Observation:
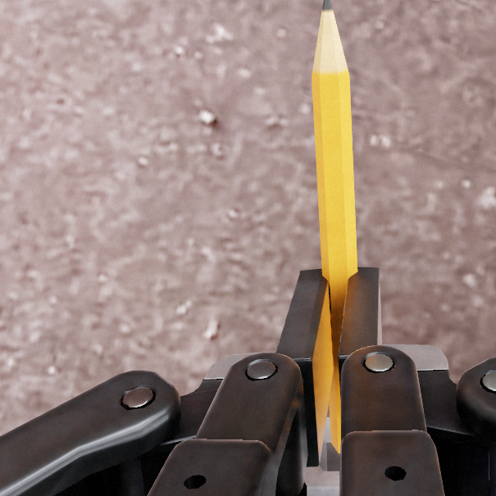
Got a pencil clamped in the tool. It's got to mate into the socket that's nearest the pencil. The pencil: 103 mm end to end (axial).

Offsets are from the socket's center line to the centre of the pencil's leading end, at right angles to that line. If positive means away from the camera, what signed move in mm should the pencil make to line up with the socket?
+1.9 mm

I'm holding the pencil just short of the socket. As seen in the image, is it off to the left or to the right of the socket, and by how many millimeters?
To the right, 3.0 mm

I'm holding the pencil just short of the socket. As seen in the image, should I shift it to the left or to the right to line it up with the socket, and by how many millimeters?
To the left, 3.0 mm

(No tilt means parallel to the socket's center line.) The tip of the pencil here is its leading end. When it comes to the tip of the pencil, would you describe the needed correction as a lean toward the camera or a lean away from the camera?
Away
